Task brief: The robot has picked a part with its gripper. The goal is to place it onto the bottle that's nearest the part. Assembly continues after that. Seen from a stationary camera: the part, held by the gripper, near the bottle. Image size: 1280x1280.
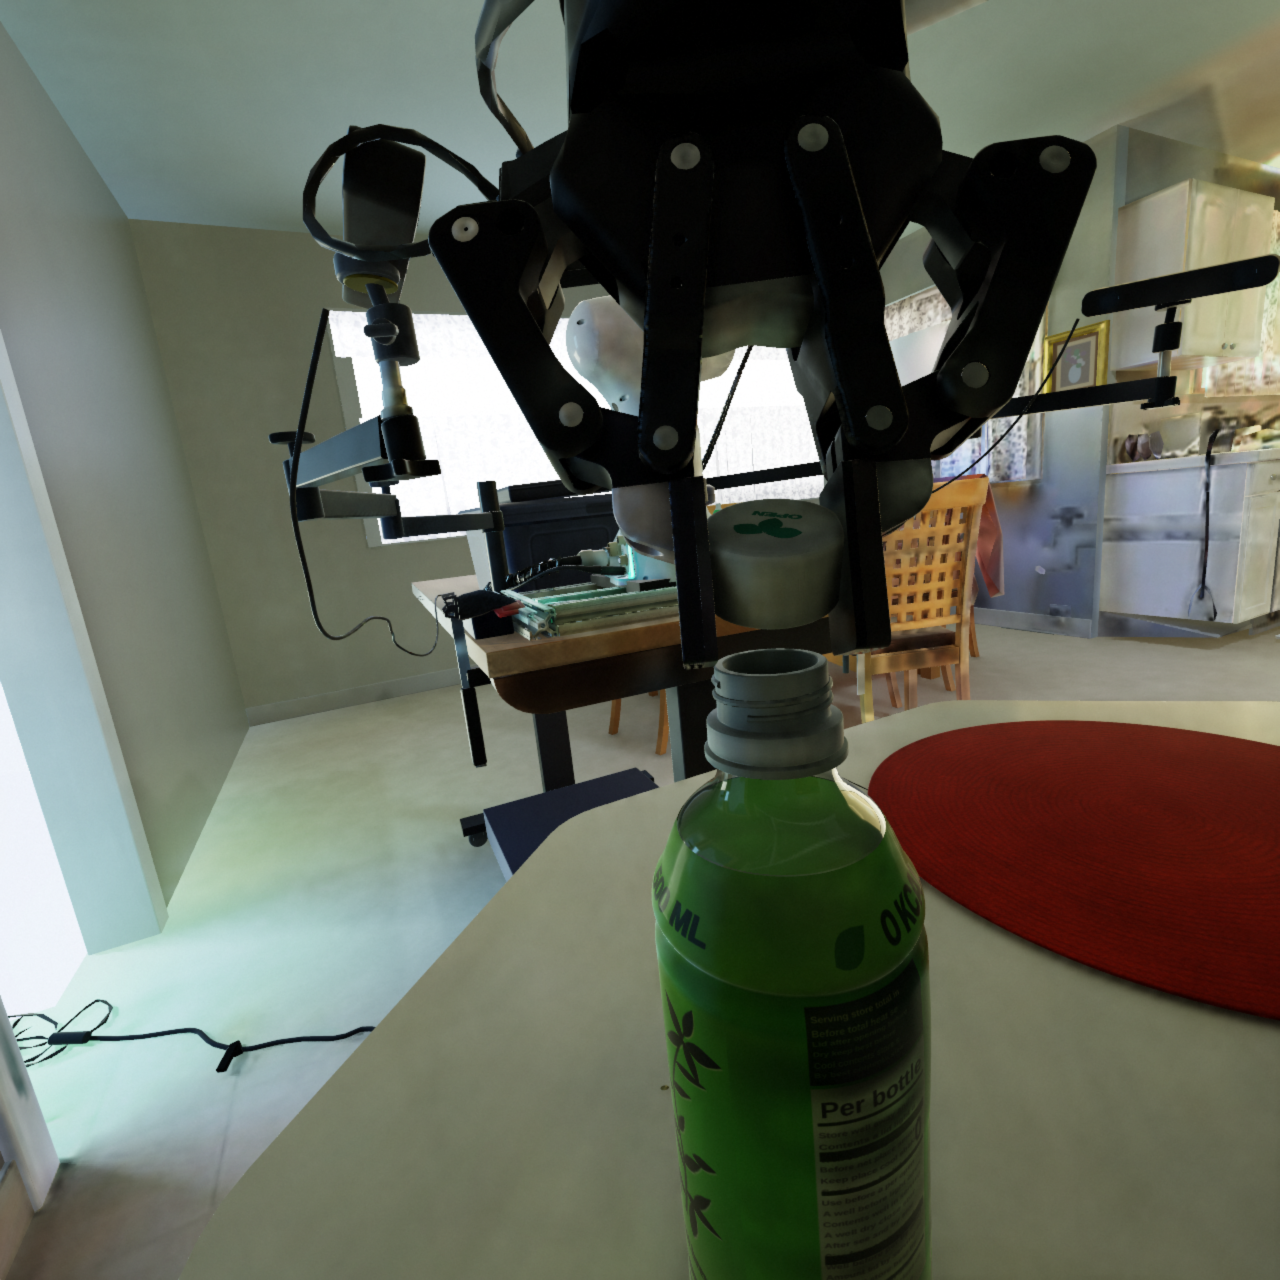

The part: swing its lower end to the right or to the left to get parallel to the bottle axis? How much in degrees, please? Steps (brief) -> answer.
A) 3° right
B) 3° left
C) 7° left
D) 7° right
Lower end at (770, 595)
10 mm back along its center line: (770, 554)
If it were straight, that would be at (767, 550)
The difference has a component of 2.7 px to the right
At about 4.73 px/mm, that's 2.7 / 4.73 = 0.6 mm
Its rear end leans asin(0.6 / 10) = 3° that way, so its lower end points to the left
Answer: A
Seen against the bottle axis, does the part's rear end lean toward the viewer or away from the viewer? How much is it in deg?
22° toward
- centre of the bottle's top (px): (769, 661)
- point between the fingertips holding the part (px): (780, 658)
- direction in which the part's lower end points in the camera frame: [0.11, 0.83, 0.55]
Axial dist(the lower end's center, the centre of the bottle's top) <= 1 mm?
no
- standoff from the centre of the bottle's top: 15.0 mm
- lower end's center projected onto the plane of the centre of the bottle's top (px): (773, 660)
